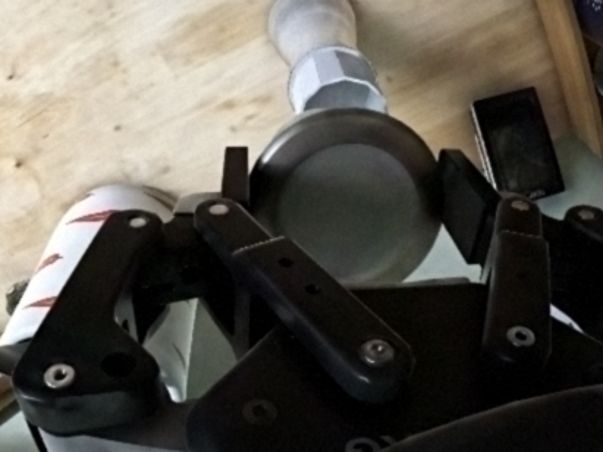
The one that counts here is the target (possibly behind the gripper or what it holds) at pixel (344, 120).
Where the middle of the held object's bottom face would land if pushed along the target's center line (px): [317, 139]
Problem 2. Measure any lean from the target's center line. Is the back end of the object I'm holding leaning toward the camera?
Yes.
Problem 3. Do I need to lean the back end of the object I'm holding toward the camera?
No.
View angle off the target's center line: 26°
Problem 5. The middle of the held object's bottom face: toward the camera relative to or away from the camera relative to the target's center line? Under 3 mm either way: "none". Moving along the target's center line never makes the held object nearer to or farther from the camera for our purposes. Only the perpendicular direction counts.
Away
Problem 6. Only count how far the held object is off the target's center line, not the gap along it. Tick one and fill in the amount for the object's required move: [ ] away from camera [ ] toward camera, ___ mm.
Toward camera, 5.9 mm
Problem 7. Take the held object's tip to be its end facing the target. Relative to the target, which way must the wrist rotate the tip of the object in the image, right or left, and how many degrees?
Right, 5 degrees
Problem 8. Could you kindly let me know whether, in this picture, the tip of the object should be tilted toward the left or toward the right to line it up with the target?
The tip should be tilted toward the right.
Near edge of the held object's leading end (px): [306, 110]
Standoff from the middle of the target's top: 0.0227 m
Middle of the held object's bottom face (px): [322, 164]
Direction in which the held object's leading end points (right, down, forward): [0.01, -0.20, 0.98]
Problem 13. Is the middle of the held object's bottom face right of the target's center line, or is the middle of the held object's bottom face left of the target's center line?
Left
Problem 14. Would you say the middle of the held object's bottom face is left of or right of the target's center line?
Left
